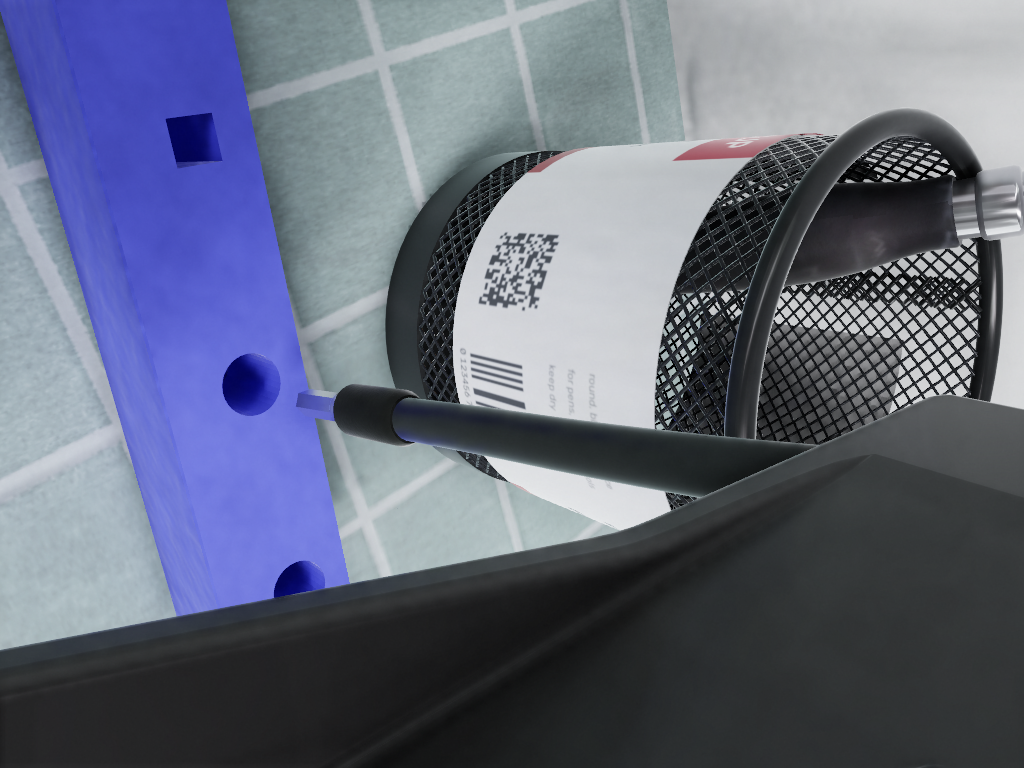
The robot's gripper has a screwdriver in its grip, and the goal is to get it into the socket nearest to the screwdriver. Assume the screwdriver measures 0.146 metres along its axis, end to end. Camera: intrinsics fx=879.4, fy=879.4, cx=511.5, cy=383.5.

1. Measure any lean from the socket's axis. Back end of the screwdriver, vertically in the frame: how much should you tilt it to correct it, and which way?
6°, down
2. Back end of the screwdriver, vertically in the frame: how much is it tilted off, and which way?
6°, up
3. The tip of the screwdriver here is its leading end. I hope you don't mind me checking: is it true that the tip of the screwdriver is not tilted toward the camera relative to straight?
Yes
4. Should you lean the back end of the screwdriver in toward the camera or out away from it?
away
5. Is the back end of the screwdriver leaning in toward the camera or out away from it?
toward
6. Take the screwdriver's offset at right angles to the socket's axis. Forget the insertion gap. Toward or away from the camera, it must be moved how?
Toward the camera
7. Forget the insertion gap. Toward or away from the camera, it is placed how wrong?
Too far away from the camera
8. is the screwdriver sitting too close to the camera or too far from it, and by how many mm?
too far from the camera, 5.1 mm
